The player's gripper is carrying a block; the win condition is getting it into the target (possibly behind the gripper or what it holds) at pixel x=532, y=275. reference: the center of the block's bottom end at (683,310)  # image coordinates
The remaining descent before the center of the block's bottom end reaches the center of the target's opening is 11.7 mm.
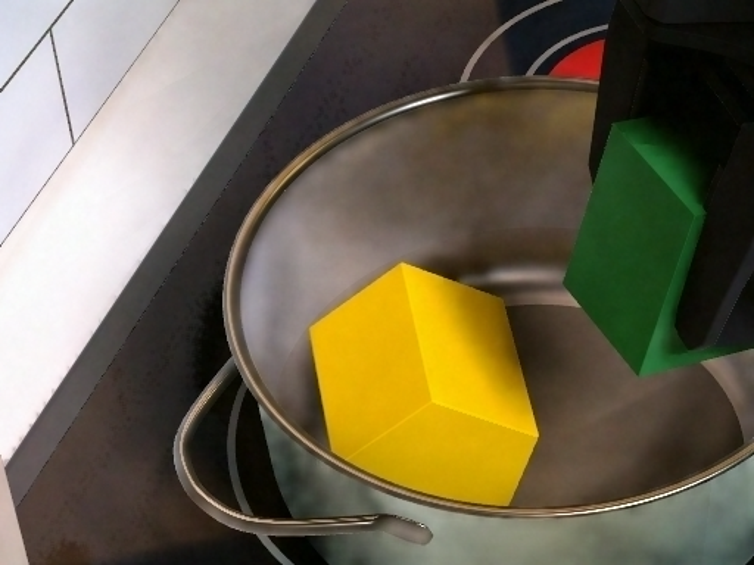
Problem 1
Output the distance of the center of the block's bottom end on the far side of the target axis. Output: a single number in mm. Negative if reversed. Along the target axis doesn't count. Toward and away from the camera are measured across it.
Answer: -20
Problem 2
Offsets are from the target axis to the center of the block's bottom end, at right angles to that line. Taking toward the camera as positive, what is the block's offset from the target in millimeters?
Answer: 20 mm
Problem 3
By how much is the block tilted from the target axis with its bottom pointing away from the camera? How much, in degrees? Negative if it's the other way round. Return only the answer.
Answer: -5.7
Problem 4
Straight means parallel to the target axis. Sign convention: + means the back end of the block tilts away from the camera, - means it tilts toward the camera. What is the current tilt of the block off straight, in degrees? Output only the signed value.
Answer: +5.7
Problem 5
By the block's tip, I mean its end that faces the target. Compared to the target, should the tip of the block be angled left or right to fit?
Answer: Right.
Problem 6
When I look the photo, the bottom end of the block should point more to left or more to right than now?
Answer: right
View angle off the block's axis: 52.1 deg
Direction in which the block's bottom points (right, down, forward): [-0.19, 0.75, 0.63]
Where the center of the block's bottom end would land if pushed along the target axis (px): (681,353)
